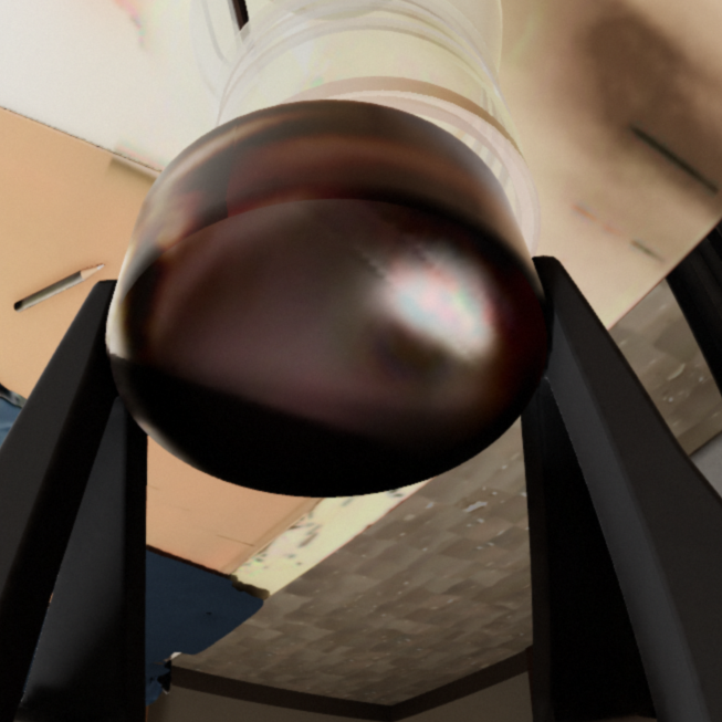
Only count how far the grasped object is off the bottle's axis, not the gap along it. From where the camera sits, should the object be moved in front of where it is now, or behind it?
in front
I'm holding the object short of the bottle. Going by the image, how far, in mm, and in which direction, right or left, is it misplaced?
7.0 mm, left
